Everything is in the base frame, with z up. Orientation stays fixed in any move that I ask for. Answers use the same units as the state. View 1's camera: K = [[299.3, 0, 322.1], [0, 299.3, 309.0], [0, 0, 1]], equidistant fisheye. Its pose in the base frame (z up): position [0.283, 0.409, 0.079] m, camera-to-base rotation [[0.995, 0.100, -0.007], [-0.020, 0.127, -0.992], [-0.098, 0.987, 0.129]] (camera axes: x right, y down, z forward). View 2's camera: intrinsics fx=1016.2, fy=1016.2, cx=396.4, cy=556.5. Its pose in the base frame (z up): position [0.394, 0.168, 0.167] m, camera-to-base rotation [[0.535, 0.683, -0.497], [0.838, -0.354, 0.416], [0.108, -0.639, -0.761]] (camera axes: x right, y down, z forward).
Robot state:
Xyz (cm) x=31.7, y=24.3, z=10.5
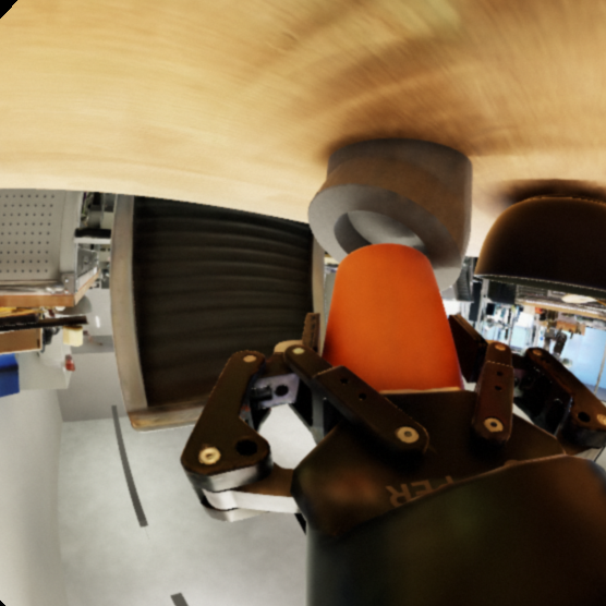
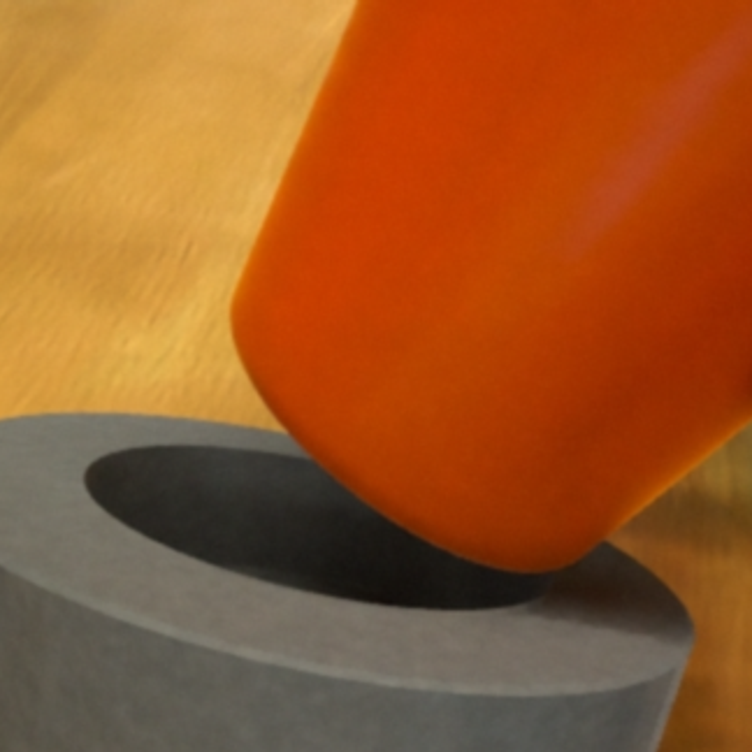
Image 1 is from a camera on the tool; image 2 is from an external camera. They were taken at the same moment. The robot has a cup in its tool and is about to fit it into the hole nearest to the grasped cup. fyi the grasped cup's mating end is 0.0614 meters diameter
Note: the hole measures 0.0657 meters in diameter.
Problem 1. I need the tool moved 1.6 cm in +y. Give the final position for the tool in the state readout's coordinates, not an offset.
x=31.7, y=25.9, z=10.5
